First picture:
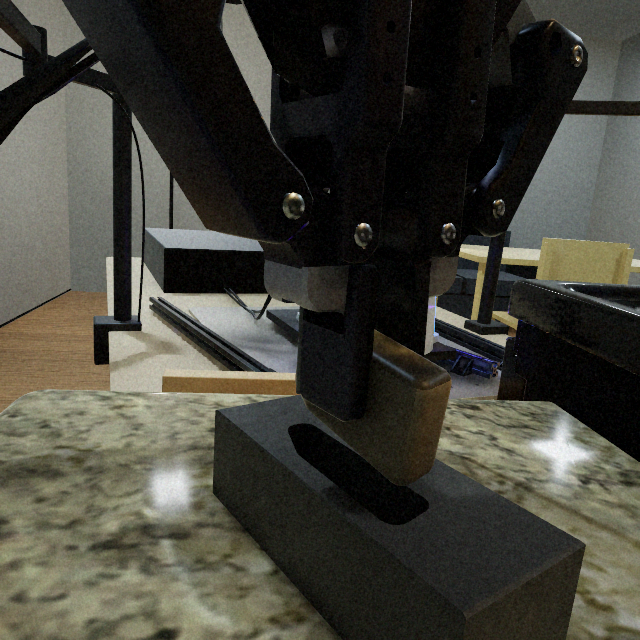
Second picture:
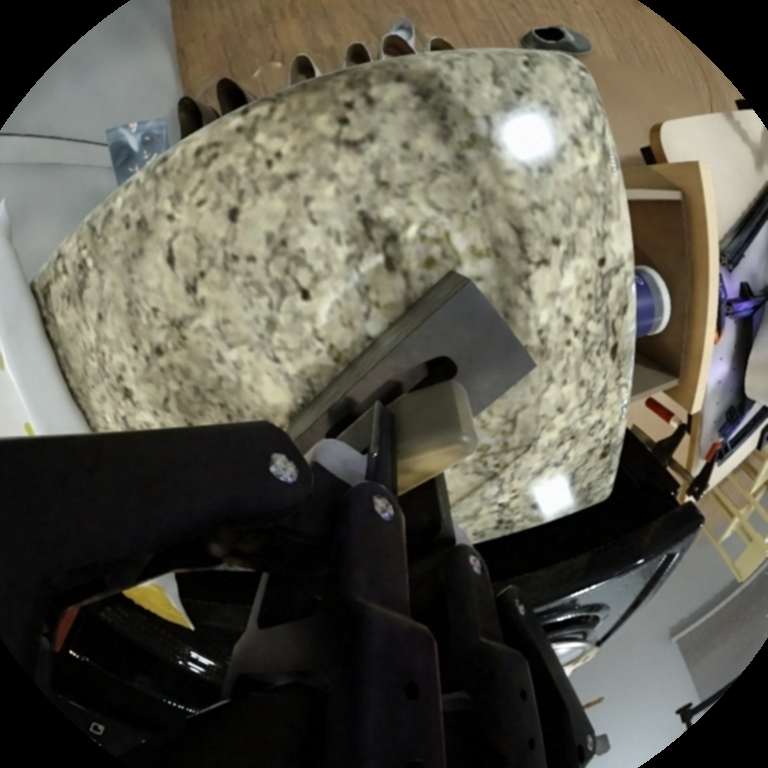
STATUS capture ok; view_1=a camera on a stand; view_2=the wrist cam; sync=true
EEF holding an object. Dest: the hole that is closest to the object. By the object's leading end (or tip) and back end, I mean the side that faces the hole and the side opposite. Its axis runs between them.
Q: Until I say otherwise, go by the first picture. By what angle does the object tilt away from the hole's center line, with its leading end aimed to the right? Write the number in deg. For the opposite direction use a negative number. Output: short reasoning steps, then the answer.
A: Leading end at (348, 428)
10 mm back along its center line: (353, 395)
If it were straight, that would be at (351, 393)
The difference has a component of 2.3 px to the right
At about 3.77 px/mm, that's 2.3 / 3.77 = 0.6 mm
Its back end leans asin(0.6 / 10) = 3° that way, so its leading end points to the left
Answer: -3
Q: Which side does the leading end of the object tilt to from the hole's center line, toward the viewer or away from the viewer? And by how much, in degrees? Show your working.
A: If it were straight, the object would be seen about 66° from end-on
It's seen about 60° from end-on
Its back end leans 66 - 60 = 6° toward the viewer, so its leading end points away from the viewer
Answer: Away, 6°
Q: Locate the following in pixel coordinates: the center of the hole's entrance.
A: (342, 465)
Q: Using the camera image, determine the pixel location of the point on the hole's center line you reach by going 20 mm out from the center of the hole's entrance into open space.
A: (348, 397)
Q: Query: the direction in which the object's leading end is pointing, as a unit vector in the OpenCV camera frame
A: [-0.13, 0.94, 0.33]
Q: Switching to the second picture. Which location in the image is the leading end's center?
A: (390, 423)
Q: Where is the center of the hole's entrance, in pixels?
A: (387, 406)
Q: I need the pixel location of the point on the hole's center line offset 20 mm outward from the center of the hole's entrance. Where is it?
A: (388, 438)
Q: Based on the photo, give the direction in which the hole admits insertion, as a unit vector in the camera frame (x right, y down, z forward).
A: [0.00, -0.44, 0.90]
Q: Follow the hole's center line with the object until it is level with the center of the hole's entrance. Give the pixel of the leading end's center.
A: (389, 407)
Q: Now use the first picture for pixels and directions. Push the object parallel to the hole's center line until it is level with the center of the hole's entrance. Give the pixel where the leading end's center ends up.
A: (344, 464)
